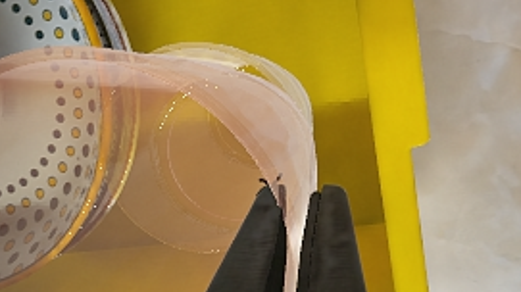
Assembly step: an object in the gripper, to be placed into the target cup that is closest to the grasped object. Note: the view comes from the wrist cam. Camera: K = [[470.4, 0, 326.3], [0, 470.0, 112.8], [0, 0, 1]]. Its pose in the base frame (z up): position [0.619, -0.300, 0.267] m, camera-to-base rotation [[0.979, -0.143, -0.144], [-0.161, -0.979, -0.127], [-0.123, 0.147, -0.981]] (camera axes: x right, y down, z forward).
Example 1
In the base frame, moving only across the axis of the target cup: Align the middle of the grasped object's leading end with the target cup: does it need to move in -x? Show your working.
Move right ≈ -15.6 mm, along [0.99, -0.16, 0.00]
Move down in the image ≈ 0.2 mm, along [-0.16, -0.99, 0.00]
x: -15.6 × 0.99 + 0.2 × -0.16 = -15.5 mm
Answer: yes
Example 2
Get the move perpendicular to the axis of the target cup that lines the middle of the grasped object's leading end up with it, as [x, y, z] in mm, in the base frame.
[-15.4, 2.3, 0.0]
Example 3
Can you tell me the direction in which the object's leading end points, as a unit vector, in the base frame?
[0.00, 0.01, -1.00]
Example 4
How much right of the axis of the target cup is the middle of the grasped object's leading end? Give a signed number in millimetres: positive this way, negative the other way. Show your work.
Leading end at (234, 153), target cup at (198, 151)
Gap along the axis ≈ 2.8 mm
Pushed straight in, it lands at (237, 151)
Its miss has a component of 39.0 px right
Scale that way ≈ 2.5 px/mm
Offset = 39.0 / 2.5 = 15.6 mm
Answer: 15.6
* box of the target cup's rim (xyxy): [102, 49, 299, 249]
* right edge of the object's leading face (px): (316, 156)
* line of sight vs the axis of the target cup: 26°
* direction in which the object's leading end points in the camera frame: [0.12, -0.16, 0.98]
